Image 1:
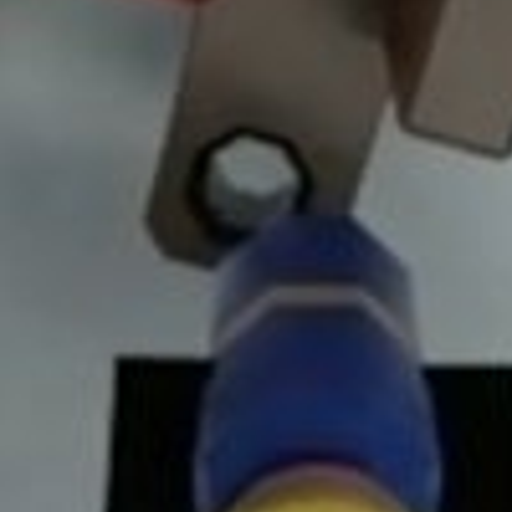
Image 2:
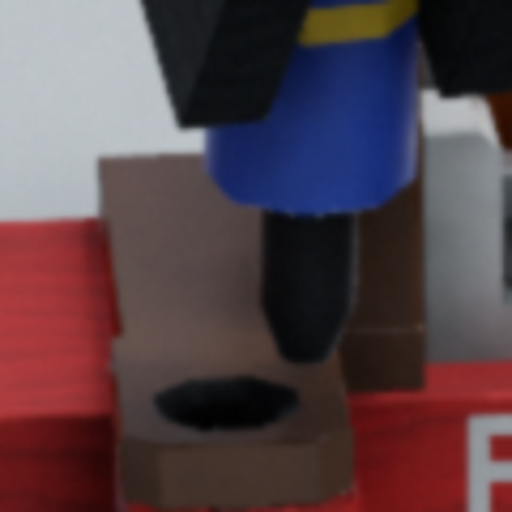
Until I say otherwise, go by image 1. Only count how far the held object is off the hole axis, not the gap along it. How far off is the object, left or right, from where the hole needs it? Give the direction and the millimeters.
6 mm right

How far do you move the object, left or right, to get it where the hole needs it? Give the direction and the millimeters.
6 mm left

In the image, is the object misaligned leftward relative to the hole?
No

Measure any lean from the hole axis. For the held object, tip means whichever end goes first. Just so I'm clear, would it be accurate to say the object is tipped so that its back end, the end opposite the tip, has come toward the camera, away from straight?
No

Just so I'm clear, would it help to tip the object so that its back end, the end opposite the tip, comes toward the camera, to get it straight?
Yes

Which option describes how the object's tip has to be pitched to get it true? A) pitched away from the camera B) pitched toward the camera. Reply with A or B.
A

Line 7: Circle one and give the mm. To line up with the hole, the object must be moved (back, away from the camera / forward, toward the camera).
Forward, toward the camera, 2 mm
